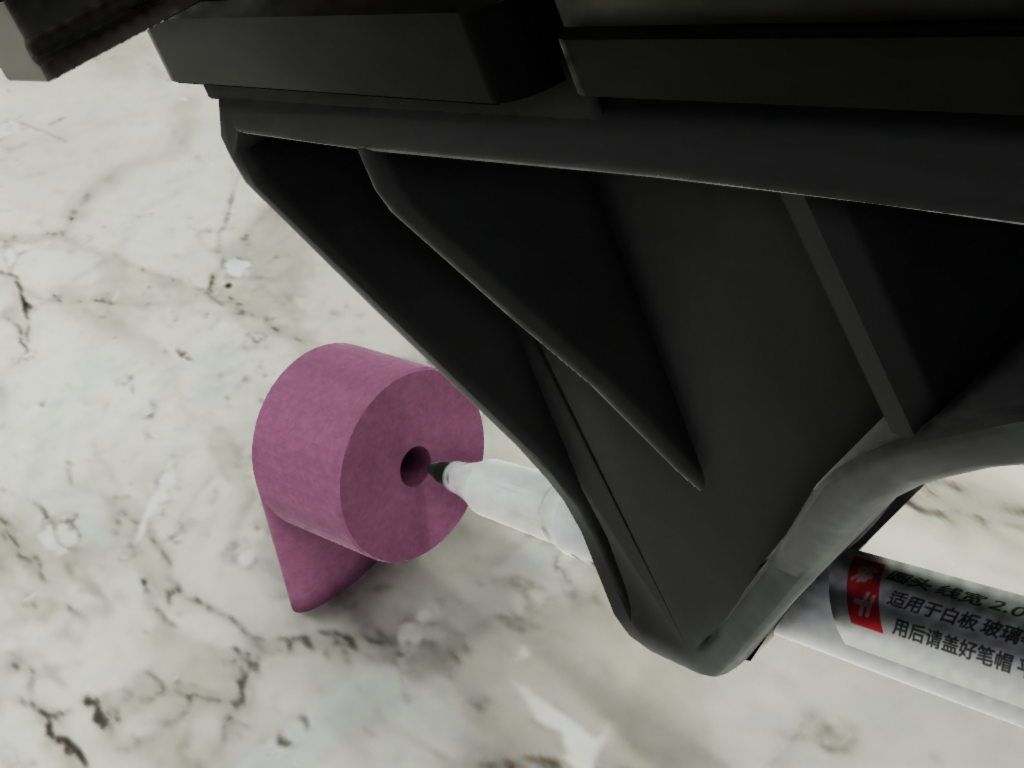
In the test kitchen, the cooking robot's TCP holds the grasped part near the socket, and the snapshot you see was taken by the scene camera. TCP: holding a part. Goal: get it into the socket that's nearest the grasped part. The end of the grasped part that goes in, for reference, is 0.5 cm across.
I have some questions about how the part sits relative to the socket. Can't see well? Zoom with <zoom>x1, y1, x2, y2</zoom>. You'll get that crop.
<zoom>360, 380, 590, 610</zoom>
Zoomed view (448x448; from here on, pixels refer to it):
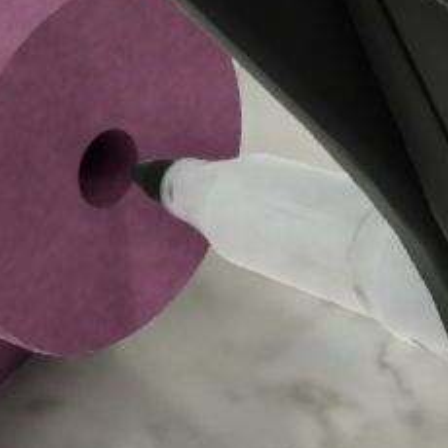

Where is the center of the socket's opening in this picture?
(108, 168)

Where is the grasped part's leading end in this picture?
(136, 171)

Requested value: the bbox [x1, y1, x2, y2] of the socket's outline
[78, 128, 137, 208]

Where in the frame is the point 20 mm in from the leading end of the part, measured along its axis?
(285, 219)

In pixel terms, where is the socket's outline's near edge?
(81, 159)

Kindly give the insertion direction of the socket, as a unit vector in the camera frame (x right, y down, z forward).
[-0.73, -0.21, 0.65]

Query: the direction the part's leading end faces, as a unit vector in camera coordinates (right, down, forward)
[-0.57, -0.12, 0.82]

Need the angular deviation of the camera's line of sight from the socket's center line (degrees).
47 degrees

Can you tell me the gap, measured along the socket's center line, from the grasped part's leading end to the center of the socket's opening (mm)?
3 mm

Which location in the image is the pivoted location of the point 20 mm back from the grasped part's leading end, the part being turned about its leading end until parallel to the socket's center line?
(332, 240)

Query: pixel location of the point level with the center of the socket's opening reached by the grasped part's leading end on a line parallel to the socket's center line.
(111, 162)

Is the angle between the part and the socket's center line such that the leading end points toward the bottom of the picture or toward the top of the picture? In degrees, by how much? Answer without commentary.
down, 1 degree

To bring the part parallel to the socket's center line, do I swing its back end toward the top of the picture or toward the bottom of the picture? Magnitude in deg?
down, 1 degree

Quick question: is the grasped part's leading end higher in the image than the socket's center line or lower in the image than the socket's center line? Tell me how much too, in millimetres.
0 mm

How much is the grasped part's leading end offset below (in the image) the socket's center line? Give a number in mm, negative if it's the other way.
0

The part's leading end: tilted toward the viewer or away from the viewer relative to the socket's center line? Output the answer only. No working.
away

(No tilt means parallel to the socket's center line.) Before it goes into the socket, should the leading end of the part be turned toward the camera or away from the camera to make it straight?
toward
